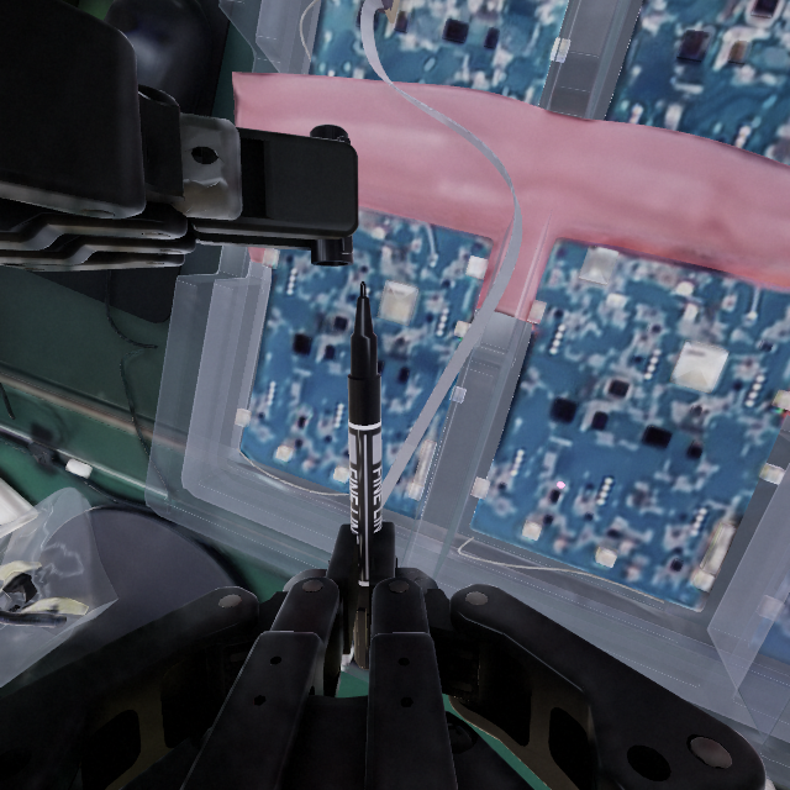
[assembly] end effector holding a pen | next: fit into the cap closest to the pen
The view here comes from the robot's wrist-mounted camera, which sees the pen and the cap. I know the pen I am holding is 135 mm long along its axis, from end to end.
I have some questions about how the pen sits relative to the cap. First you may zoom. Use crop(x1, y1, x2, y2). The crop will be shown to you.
crop(290, 230, 440, 380)
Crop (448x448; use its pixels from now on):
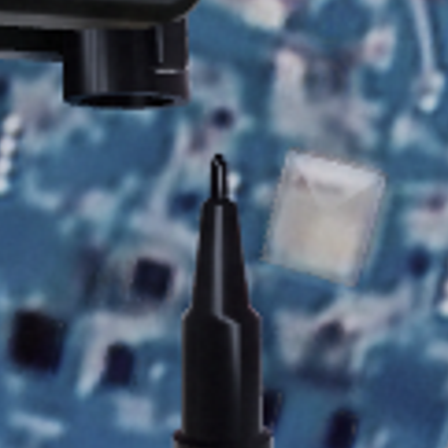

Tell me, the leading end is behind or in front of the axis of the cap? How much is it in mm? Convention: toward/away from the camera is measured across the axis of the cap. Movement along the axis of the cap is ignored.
Hard to tell from this view: somewhere between 2 mm in front and 8 mm behind. I'd look again from closer, or from another side.

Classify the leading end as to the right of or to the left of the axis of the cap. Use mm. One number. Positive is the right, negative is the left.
8

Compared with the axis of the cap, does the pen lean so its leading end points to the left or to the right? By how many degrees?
1 degree left

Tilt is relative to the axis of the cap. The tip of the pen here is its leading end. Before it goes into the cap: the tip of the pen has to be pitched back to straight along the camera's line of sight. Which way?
Away from the lens

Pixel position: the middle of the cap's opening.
(127, 100)

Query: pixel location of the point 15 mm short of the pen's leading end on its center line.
(220, 317)

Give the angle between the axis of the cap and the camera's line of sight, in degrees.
82

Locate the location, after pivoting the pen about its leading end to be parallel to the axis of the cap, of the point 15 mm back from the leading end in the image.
(218, 320)

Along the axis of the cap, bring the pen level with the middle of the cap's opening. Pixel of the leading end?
(218, 106)

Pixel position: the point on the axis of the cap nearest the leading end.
(127, 148)
